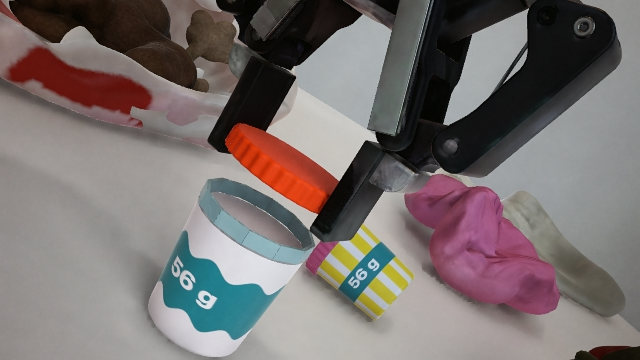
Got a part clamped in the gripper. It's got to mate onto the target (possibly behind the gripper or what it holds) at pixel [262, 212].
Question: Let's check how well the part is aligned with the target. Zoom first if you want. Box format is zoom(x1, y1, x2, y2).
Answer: zoom(150, 40, 400, 290)
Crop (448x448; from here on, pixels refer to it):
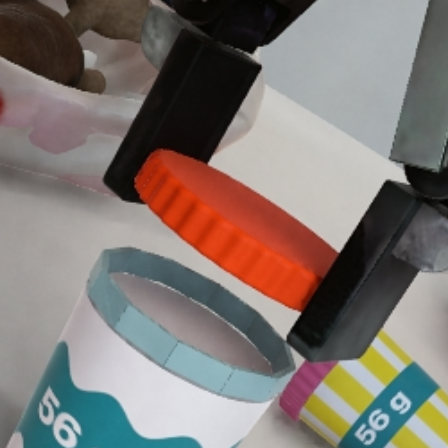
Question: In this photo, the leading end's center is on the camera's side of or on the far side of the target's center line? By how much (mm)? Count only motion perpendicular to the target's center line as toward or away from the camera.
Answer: Far side, 4.2 mm
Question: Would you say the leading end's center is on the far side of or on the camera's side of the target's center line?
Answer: Far side
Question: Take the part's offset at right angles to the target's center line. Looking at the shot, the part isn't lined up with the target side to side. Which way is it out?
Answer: Right
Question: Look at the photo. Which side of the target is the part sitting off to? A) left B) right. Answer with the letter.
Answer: B
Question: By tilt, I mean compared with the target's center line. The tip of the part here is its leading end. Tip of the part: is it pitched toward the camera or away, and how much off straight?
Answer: Toward, 2.6°
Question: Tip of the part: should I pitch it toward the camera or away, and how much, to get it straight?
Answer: Away, 2.6°
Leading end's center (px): (242, 249)
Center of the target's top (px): (200, 309)
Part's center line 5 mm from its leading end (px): (255, 229)
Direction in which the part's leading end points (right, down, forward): [-0.55, 0.82, 0.17]
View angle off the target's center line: 72.2°
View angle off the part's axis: 78.6°
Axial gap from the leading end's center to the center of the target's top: 14.1 mm
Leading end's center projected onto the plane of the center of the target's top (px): (207, 306)
